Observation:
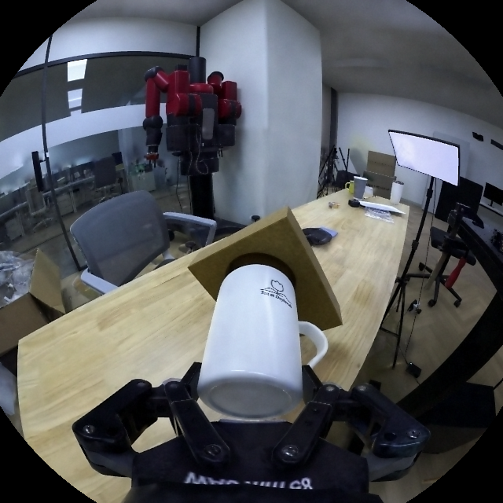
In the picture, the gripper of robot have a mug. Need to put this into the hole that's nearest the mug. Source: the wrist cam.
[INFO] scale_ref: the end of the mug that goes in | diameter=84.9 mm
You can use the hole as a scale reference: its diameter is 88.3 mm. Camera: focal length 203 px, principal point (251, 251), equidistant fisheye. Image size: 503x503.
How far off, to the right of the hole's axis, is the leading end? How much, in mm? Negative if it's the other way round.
1.2
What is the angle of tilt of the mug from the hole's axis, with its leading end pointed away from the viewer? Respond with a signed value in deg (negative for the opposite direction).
12
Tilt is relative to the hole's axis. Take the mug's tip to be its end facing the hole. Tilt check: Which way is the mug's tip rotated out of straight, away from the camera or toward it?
The tip is rotated 12° away from the camera.
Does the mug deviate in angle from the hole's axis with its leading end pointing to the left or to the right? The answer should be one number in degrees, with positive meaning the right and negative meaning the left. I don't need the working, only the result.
-6
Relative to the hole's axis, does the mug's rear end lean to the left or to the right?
right
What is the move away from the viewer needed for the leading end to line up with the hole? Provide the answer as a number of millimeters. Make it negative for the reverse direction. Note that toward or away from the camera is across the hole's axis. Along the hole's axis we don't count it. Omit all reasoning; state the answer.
-0.6
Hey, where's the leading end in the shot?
(256, 298)
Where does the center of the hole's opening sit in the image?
(259, 283)
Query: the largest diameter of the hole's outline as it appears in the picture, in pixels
72
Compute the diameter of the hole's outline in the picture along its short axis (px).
55
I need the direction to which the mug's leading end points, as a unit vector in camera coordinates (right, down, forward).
[0.06, -0.34, 0.94]
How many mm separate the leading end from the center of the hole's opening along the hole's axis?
24.8 mm
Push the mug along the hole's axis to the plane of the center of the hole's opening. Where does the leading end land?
(260, 284)
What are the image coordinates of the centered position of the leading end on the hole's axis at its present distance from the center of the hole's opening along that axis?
(256, 297)
